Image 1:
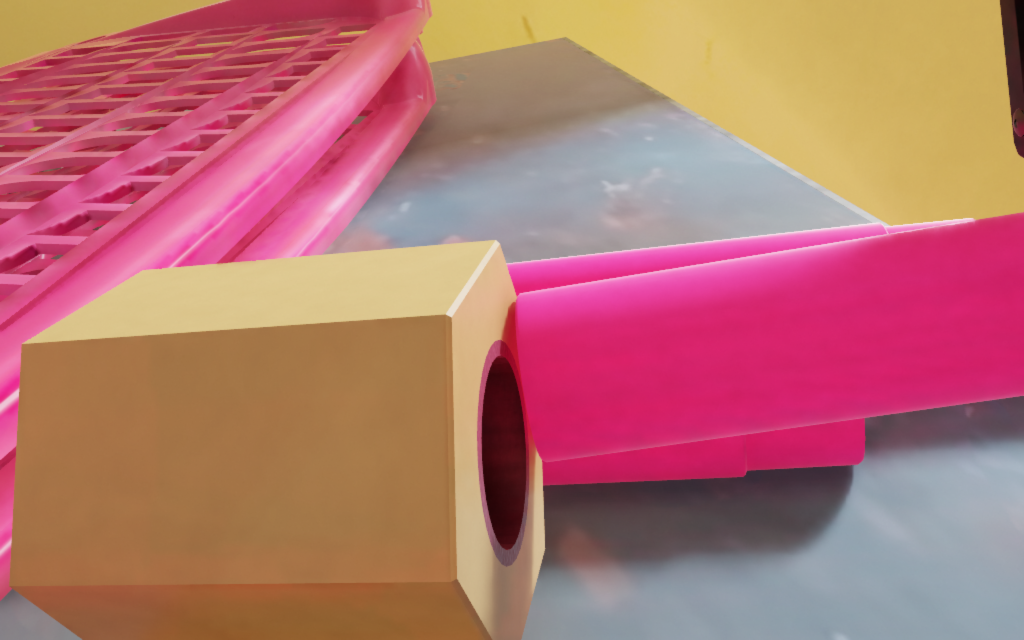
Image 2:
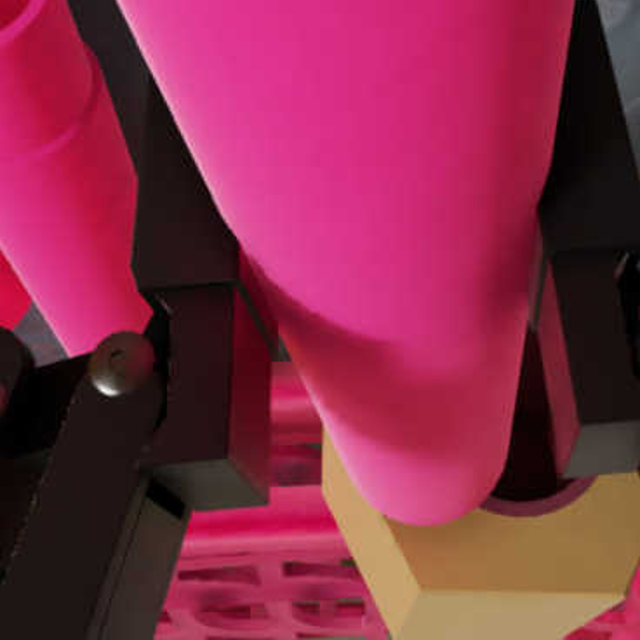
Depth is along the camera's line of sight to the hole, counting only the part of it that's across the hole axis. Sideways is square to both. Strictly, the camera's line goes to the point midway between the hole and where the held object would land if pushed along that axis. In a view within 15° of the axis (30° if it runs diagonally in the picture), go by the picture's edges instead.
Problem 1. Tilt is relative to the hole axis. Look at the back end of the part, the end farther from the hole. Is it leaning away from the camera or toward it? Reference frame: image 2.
Toward it

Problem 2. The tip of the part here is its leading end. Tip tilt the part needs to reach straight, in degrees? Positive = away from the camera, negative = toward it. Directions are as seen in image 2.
-5°

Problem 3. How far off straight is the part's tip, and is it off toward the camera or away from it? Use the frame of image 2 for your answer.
5°, away from the camera

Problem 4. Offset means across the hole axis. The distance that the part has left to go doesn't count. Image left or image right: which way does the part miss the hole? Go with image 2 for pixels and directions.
Image left

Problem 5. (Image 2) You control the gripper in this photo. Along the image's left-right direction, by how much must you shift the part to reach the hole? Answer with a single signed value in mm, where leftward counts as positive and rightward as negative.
-11 mm

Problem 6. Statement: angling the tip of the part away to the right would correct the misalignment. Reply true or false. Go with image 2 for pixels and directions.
false

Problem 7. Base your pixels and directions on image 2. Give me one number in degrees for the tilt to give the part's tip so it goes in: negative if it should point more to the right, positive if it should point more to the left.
+5°

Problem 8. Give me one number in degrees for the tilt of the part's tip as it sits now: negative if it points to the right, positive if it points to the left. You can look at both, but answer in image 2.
-5°

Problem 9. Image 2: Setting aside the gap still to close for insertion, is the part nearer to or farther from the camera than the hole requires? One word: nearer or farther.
nearer

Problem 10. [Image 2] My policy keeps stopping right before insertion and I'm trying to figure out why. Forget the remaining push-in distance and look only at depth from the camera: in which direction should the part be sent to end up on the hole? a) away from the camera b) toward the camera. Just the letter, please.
a
